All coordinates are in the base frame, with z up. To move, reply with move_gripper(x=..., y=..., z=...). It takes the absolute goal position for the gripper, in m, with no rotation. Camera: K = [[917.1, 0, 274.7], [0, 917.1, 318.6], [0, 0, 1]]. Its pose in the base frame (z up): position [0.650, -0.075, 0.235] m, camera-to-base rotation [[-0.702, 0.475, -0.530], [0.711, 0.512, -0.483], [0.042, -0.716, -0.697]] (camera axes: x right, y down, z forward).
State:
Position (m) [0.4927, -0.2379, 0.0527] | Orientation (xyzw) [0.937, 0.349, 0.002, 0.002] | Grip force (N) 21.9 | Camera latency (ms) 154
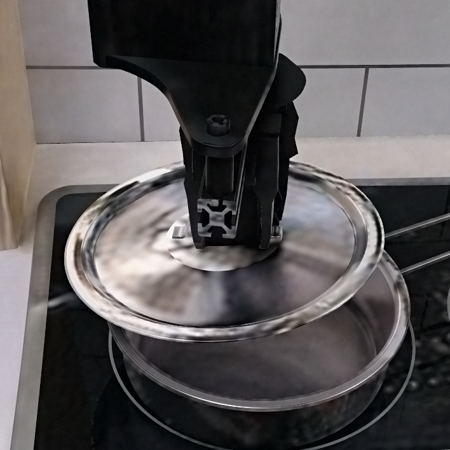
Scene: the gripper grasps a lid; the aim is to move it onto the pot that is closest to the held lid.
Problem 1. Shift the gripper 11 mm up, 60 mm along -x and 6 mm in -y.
move_gripper(x=0.4327, y=-0.2439, z=0.0637)
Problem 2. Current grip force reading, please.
21.9 N
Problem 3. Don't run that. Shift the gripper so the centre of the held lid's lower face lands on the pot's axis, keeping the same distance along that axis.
move_gripper(x=0.4885, y=-0.2262, z=0.0527)
